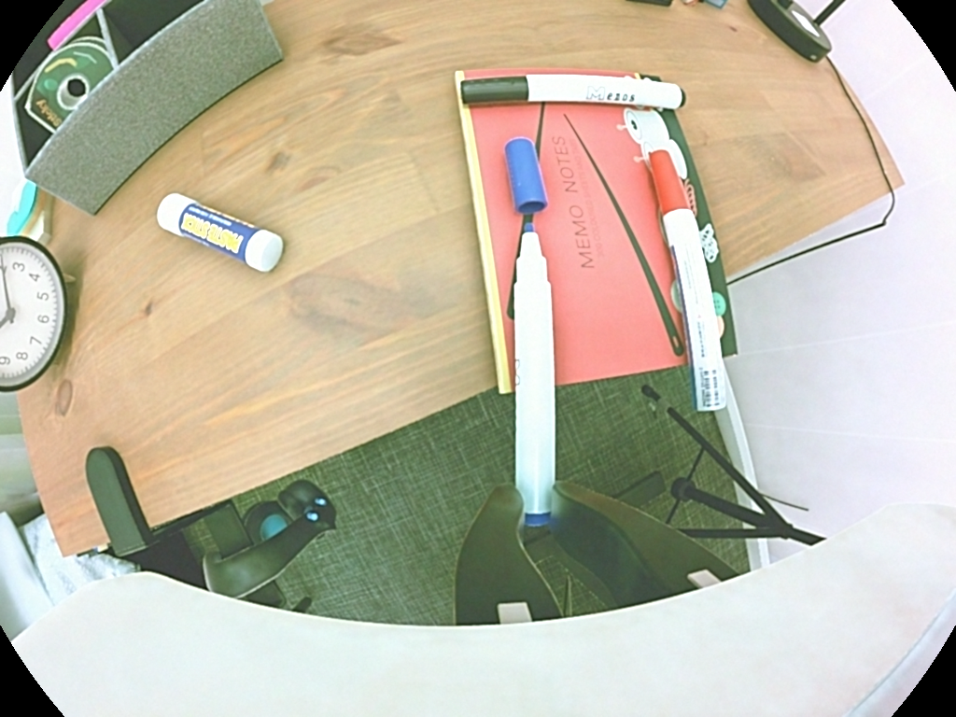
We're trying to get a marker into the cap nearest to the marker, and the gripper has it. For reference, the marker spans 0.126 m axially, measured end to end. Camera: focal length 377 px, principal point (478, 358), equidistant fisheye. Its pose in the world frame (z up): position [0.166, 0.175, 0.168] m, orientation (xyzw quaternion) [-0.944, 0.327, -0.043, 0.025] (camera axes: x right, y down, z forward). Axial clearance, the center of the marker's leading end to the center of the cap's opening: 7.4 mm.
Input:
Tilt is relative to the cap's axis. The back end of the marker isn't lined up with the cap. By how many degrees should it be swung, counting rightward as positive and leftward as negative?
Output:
+6°
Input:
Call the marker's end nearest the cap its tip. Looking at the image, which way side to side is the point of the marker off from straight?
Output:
Right
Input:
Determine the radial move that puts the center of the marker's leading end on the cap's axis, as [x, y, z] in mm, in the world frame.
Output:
[1.6, -1.0, 2.3]
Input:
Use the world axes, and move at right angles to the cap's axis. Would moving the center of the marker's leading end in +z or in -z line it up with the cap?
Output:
+z
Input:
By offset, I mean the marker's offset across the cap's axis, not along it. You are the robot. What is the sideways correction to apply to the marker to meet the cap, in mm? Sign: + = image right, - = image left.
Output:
+2.4 mm
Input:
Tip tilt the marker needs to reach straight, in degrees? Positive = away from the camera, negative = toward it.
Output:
-7°
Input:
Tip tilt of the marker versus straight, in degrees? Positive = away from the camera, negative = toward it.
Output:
+7°
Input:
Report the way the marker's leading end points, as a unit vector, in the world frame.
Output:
[0.63, 0.78, -0.08]
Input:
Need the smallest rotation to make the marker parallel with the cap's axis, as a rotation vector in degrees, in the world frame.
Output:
[4, -3, 8]
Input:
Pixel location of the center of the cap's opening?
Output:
(531, 207)
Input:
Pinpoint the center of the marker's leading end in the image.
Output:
(529, 224)
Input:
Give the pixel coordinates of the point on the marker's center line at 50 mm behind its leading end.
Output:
(533, 334)
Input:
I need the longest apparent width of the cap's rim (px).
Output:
27 px
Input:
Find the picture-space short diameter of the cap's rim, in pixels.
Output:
11 px
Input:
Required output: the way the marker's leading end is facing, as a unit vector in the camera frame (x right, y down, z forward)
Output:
[0.00, -0.99, 0.16]
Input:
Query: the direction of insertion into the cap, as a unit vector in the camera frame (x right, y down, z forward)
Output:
[-0.13, -0.99, 0.06]
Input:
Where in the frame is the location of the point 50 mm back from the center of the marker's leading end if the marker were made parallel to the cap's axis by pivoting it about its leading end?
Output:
(547, 335)
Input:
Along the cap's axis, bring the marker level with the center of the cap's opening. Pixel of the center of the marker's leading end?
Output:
(526, 209)
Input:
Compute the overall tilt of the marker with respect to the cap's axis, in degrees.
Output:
10 degrees
